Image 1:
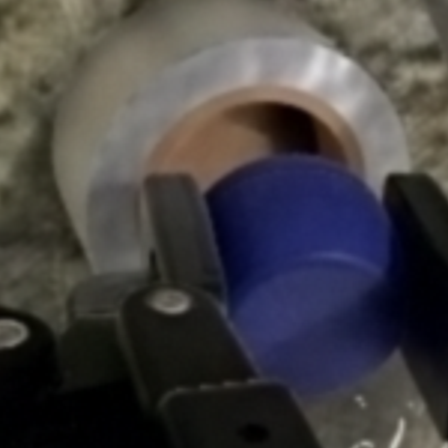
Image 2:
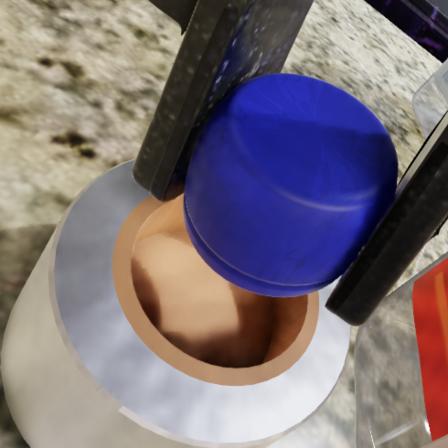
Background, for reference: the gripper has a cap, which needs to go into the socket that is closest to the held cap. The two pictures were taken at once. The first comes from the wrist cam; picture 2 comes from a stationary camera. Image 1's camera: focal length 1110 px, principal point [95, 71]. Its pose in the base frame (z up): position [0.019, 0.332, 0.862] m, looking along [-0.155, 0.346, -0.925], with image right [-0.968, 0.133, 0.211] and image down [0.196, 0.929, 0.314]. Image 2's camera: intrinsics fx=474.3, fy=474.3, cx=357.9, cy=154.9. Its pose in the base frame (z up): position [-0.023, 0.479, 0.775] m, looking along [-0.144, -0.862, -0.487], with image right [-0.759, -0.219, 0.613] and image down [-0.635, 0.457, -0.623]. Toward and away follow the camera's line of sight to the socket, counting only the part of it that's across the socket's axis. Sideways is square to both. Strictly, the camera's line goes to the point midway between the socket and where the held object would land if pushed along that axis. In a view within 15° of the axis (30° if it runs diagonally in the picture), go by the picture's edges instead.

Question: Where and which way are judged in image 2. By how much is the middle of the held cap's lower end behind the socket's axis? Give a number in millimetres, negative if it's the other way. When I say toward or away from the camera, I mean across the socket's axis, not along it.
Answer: 1.9

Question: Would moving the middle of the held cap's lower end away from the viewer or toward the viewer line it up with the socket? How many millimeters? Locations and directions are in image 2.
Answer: toward, 1.9 mm

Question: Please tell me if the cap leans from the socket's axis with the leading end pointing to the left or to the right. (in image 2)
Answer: right

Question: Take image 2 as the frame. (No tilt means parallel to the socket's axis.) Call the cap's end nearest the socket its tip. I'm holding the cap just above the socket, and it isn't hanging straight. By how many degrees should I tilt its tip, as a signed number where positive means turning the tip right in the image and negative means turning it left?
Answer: -10°

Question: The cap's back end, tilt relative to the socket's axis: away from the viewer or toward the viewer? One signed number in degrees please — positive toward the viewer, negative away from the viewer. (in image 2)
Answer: 11

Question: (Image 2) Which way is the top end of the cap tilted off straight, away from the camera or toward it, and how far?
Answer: Toward the camera, 11 degrees

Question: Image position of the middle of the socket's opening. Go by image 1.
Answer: [252, 200]

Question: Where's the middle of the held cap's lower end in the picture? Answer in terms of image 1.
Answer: [281, 230]

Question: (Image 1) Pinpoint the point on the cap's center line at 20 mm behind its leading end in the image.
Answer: [307, 321]

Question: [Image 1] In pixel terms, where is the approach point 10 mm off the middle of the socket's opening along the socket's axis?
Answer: [274, 227]

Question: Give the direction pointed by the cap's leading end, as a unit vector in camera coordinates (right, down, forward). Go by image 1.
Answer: [-0.04, -0.50, 0.87]

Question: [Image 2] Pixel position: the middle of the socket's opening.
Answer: [229, 271]

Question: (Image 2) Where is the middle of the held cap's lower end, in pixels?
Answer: [273, 219]

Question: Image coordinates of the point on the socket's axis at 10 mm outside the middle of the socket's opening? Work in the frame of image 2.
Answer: [256, 243]

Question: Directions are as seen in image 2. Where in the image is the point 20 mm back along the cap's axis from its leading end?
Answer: [312, 142]

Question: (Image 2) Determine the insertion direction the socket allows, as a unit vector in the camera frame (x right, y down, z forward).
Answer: [-0.61, 0.62, 0.49]

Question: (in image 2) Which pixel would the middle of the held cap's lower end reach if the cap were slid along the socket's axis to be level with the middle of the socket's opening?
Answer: [231, 263]

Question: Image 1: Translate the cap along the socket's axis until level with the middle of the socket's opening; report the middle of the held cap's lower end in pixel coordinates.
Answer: [248, 190]

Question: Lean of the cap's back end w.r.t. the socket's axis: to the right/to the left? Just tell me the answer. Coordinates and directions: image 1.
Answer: left

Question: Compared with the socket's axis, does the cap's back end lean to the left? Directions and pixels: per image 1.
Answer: yes
